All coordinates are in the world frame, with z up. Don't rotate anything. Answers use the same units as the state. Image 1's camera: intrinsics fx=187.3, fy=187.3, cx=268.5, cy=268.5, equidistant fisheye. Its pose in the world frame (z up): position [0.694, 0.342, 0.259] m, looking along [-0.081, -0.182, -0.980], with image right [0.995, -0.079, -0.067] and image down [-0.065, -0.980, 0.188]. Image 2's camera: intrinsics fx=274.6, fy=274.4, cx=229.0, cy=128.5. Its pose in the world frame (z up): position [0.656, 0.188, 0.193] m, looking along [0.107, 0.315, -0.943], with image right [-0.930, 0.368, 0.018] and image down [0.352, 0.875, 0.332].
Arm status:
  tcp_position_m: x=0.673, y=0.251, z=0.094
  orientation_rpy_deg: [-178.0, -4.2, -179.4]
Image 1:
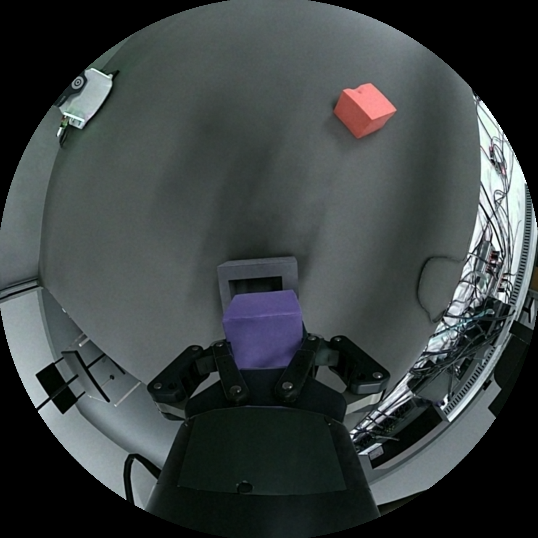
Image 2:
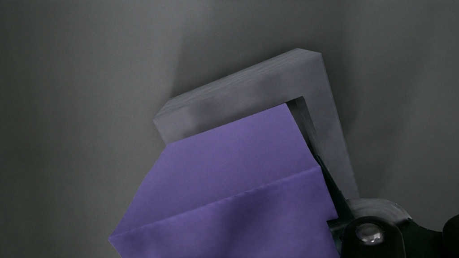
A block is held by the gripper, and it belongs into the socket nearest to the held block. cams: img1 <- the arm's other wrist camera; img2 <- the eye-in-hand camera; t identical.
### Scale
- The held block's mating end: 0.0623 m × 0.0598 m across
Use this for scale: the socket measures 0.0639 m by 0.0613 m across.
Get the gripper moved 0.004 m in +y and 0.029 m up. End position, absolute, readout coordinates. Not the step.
x=0.673, y=0.255, z=0.123
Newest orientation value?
[-178.0, -4.2, -179.4]
